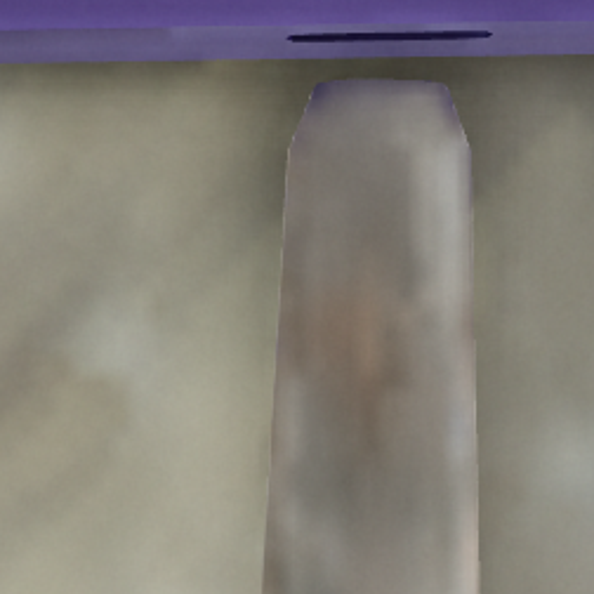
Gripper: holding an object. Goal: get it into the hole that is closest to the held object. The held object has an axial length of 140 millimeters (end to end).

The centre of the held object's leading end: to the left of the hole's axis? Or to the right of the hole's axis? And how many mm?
left, 0.5 mm
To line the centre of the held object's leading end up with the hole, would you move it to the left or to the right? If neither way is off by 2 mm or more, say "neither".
neither
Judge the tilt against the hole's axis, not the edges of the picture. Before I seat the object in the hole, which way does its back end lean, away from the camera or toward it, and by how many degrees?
Toward the camera, by 11 degrees.
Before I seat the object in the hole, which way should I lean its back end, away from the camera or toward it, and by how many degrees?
Away from the camera, by 11 degrees.
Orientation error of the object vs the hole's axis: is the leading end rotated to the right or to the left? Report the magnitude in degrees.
right, 1 deg
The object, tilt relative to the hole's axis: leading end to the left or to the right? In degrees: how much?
right, 1 deg
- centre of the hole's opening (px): x=389, y=36
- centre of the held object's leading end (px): x=380, y=83
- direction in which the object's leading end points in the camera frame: [0.02, -0.99, 0.13]
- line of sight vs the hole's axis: 78 deg
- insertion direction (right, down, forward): [-0.01, -1.00, -0.06]
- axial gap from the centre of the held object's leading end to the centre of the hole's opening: 2.4 mm
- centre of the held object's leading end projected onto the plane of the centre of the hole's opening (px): x=380, y=42
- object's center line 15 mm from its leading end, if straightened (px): x=381, y=334
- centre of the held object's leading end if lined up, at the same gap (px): x=389, y=78
